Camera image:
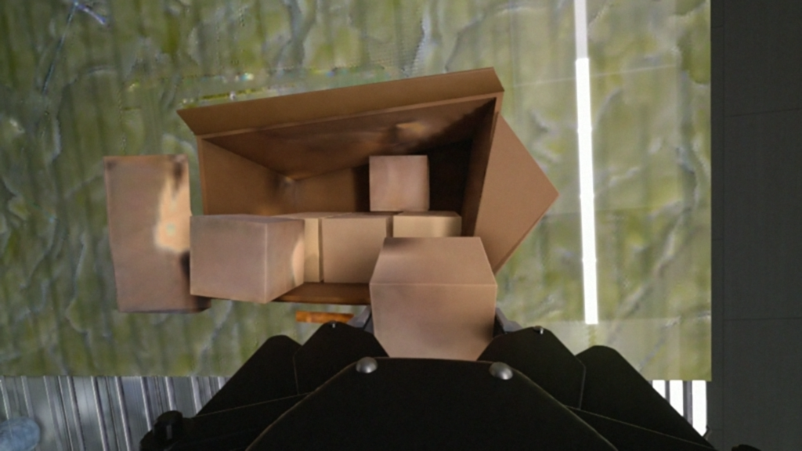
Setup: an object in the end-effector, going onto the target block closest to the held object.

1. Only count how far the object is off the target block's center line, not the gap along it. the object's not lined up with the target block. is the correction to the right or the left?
to the left
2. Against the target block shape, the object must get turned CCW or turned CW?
CW
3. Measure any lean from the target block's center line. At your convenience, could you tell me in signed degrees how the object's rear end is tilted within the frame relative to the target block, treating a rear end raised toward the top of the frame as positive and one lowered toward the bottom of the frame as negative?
-17°
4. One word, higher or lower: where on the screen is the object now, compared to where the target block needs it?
lower
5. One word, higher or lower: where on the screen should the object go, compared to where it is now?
higher
